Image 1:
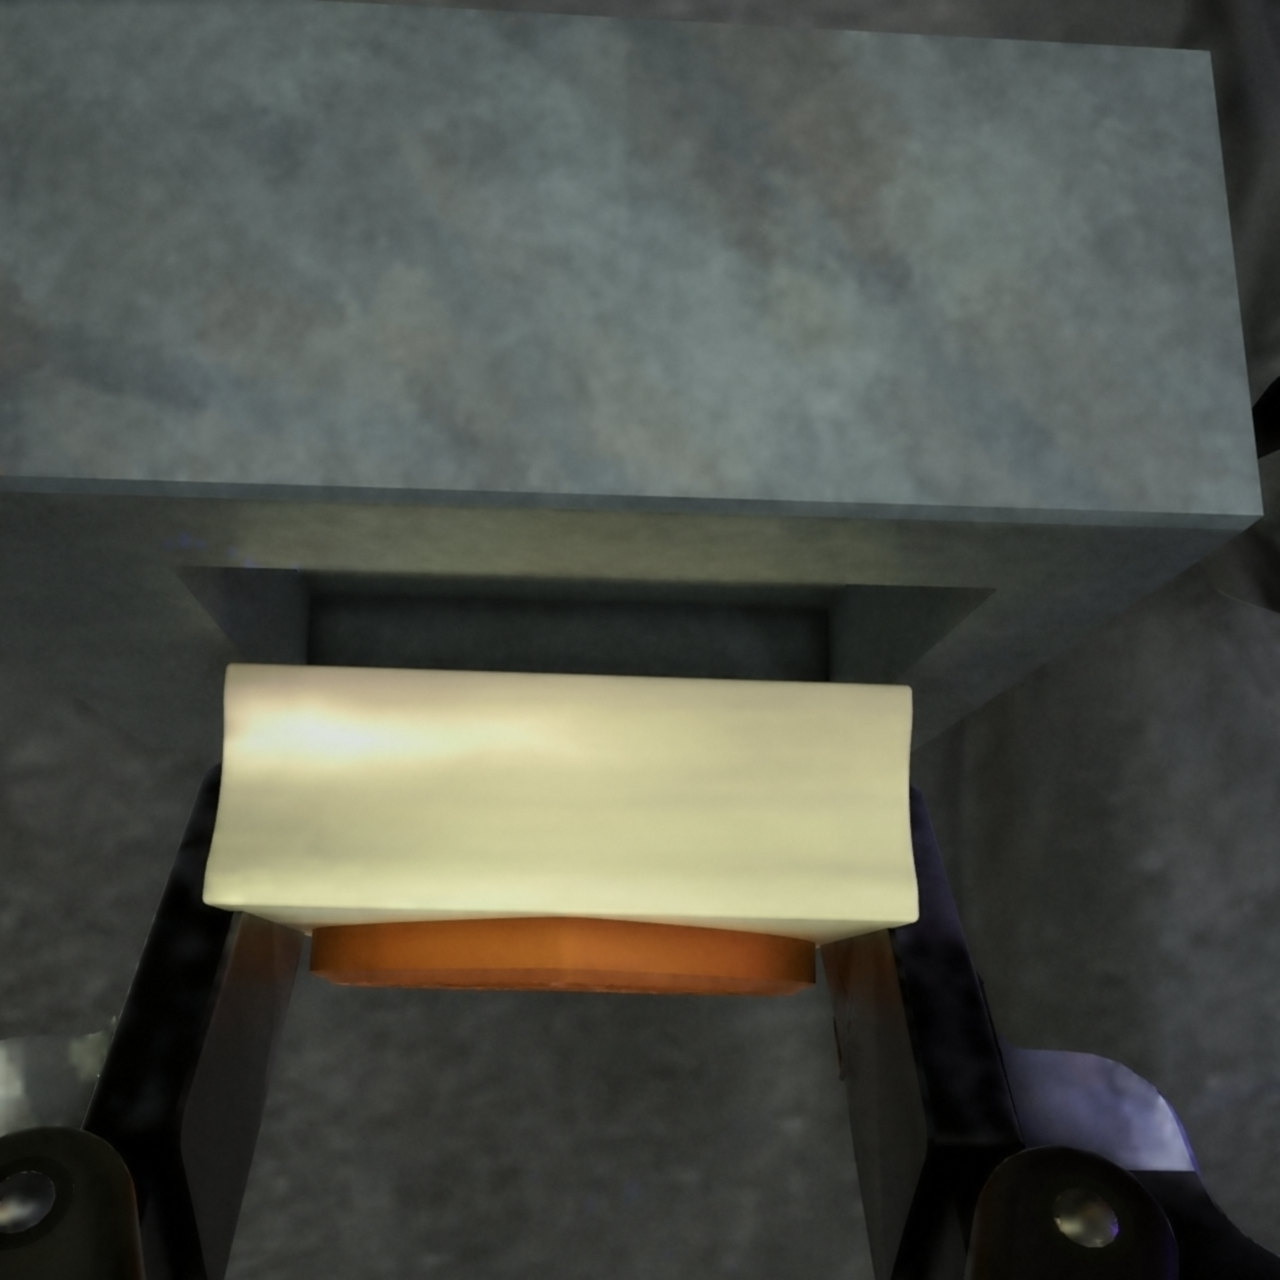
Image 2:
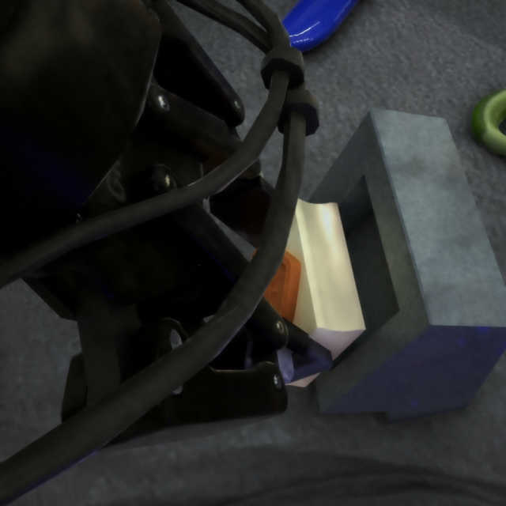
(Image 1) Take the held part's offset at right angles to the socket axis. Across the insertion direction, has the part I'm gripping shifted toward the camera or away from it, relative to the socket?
It has shifted away from the camera.

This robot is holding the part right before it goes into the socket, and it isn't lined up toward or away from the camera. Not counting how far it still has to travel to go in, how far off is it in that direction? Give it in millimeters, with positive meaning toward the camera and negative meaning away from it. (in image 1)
-16.7 mm
